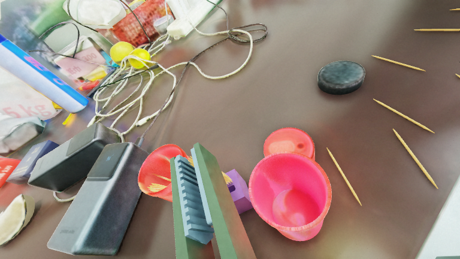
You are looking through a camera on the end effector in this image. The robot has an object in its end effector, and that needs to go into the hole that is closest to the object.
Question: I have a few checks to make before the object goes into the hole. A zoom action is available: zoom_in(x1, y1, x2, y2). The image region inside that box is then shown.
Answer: zoom_in(170, 130, 270, 230)
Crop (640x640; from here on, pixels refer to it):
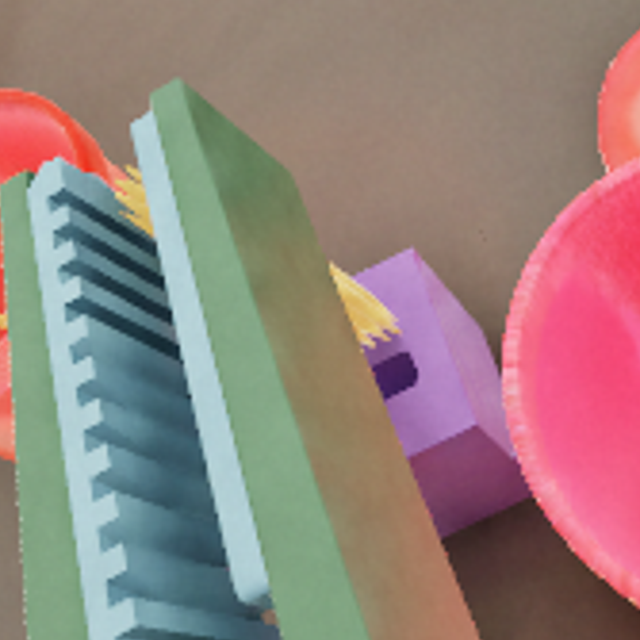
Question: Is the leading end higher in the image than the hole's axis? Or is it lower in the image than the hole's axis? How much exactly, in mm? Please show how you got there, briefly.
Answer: Leading end at (375, 341), hole at (380, 382)
Gap along the axis ≈ 3.4 mm
Pushed straight in, it lands at (383, 348)
Its miss has a component of 32.9 px up in the image
Scale that way ≈ 6.89 px/mm
Offset = 32.9 / 6.89 = 4.8 mm
Answer: 4.8 mm higher
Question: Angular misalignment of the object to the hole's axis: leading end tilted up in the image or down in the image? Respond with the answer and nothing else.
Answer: up
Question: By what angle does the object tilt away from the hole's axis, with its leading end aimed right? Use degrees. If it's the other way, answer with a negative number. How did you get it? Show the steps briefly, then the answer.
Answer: Leading end at (375, 341)
50 mm back along its center line: (187, 213)
If it were straight, that would be at (213, 190)
The difference has a component of 24.4 px left
At about 8.21 px/mm, that's 24.4 / 8.21 = 3.0 mm
Its tail end leans asin(3.0 / 50) = 3° that way, so its leading end points right
Answer: +3
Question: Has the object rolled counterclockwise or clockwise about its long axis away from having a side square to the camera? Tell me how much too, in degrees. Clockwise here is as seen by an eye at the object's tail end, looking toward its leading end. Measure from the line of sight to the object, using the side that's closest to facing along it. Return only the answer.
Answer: 32 deg clockwise
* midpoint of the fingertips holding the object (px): (155, 186)
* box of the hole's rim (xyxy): [339, 347, 421, 416]
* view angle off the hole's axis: 27 deg
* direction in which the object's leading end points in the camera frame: [0.41, 0.52, 0.75]
